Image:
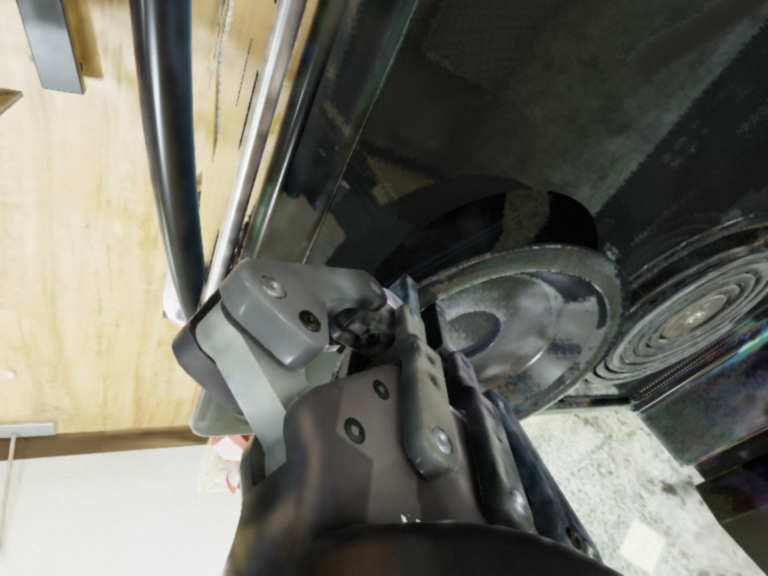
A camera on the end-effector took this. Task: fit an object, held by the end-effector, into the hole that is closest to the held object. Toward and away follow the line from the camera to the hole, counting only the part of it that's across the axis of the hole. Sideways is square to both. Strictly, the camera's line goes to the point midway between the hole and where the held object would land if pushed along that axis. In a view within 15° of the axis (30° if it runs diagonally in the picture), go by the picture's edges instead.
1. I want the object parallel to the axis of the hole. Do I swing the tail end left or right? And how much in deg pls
Right, 1 deg
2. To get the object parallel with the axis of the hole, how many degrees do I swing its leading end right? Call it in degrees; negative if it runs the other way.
-1
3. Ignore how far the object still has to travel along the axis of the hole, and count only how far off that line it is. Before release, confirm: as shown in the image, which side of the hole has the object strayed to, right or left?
Left
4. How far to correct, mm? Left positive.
-17 mm
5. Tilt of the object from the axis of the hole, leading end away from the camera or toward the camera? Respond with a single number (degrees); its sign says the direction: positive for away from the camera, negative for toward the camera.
5
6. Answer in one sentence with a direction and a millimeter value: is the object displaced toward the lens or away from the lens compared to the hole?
It is displaced 11 mm away from the lens.
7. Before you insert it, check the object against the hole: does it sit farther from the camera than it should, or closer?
Farther
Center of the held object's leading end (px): (462, 332)
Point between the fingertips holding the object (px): (409, 306)
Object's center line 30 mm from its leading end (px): (481, 368)
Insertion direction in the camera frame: [-0.29, -0.70, 0.66]
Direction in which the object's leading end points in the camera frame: [-0.23, -0.65, 0.72]
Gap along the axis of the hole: 8 mm
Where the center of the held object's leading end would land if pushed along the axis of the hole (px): (457, 324)
